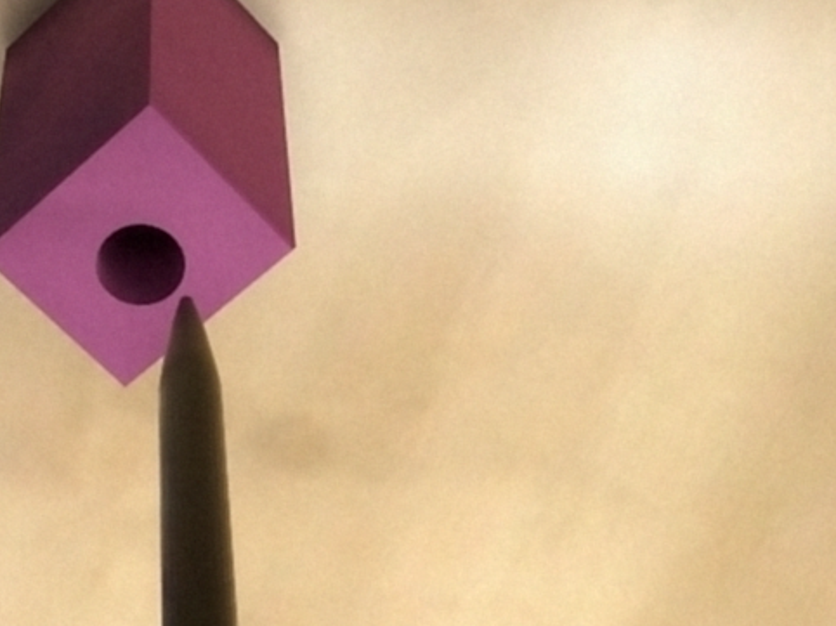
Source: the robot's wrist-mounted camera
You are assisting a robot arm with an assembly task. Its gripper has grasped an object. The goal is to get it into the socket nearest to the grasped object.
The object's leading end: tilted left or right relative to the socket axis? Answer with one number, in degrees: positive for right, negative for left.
-1
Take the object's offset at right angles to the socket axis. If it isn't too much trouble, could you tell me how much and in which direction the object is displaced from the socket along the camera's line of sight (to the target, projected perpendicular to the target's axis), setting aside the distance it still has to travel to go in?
9.5 mm toward the camera
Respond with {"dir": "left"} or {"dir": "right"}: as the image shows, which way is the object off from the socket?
{"dir": "right"}
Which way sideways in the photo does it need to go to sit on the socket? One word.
left
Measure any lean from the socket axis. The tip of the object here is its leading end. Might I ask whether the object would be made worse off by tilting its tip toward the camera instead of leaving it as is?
No
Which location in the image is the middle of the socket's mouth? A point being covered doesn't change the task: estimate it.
(140, 265)
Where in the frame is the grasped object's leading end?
(186, 302)
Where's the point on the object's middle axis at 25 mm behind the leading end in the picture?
(191, 406)
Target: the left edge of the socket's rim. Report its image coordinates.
(95, 264)
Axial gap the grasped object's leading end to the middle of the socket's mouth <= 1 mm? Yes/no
No
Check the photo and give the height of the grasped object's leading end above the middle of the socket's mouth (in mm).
25.5
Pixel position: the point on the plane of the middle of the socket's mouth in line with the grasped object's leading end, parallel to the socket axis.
(185, 190)
